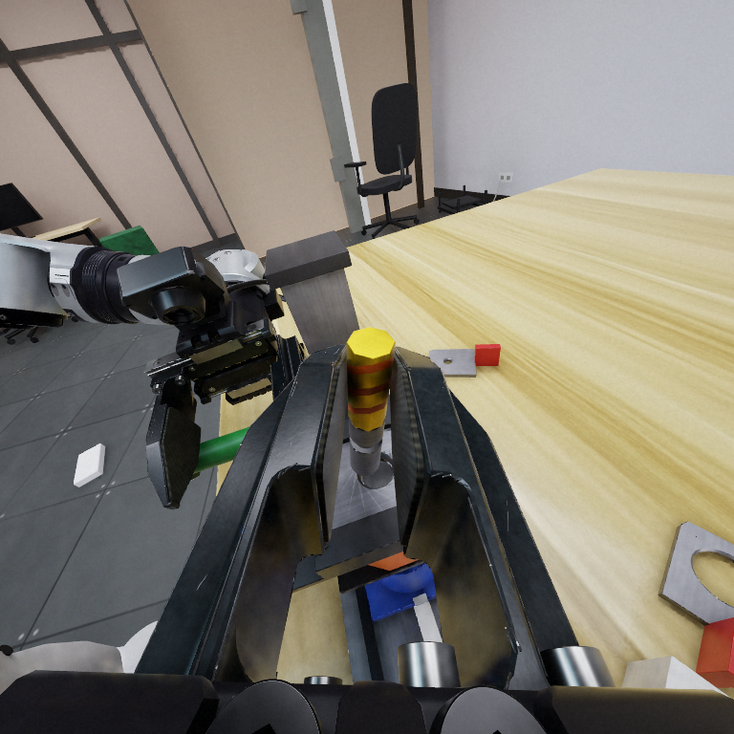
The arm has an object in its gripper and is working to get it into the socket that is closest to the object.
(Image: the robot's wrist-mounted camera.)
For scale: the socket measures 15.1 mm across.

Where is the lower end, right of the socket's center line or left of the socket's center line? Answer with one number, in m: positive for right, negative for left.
-0.0035
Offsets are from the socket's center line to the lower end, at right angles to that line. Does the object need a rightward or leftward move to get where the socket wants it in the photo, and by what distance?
Rightward, 3.5 mm
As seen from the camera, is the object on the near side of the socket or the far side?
near
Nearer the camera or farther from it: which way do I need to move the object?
Farther from it.
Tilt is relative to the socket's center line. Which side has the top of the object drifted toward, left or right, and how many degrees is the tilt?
Right, 11°
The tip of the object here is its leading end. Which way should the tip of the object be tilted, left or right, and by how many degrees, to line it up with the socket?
Right, 11 degrees
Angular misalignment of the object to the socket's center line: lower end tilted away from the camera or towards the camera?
Away
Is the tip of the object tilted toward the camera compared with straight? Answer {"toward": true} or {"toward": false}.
{"toward": false}
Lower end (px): (364, 464)
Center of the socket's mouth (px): (375, 469)
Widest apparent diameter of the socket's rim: 38 px
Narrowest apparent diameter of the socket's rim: 34 px
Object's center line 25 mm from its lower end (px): (366, 431)
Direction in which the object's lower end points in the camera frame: [-0.03, 0.71, 0.71]
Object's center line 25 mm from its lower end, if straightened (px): (350, 428)
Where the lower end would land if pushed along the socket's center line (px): (368, 474)
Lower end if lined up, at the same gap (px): (371, 459)
